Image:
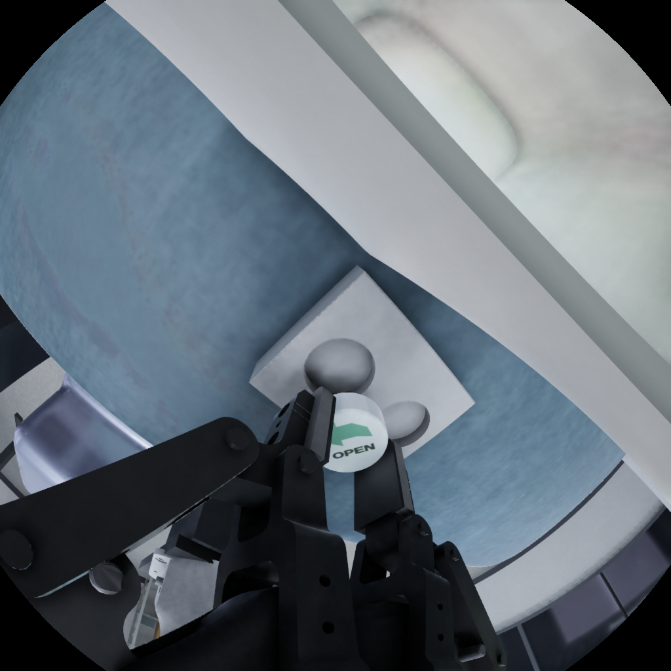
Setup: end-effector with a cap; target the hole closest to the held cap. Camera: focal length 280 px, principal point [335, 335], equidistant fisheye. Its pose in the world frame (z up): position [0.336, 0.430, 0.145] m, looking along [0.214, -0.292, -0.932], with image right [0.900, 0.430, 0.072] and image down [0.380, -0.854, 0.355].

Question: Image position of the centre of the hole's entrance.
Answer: [339, 371]
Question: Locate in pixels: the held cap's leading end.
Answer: [346, 425]
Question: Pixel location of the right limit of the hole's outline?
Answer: [375, 365]
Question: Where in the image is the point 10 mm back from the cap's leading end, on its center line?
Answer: [347, 438]
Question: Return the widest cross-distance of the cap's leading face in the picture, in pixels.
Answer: 75 px
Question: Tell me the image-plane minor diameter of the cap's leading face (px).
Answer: 61 px
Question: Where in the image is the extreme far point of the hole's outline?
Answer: [344, 401]
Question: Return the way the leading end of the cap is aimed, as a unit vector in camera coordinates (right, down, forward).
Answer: [-0.01, -0.26, 0.96]
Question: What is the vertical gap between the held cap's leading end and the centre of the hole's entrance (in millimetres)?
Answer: 26.5 mm
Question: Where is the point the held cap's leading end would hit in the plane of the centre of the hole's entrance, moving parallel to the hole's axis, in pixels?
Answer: [340, 392]
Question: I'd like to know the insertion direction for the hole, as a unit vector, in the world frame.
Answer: [0.00, 0.00, -1.00]
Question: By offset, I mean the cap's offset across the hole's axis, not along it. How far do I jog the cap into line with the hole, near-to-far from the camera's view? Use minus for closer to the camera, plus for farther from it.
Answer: -12.0 mm
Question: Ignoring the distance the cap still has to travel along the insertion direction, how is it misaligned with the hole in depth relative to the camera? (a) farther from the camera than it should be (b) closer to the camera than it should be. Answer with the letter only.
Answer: a
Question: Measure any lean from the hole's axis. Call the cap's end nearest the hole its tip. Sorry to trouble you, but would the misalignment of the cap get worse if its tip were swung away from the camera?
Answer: Yes
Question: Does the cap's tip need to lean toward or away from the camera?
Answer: It needs to lean toward the camera.
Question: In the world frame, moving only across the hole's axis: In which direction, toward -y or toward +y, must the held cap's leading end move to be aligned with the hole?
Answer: +y
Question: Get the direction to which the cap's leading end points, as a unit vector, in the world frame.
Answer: [0.09, -0.06, -0.99]
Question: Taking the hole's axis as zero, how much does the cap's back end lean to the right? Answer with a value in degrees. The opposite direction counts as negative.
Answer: -2.4
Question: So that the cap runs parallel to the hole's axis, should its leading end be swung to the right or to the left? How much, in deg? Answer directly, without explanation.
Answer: Left, 2.4°
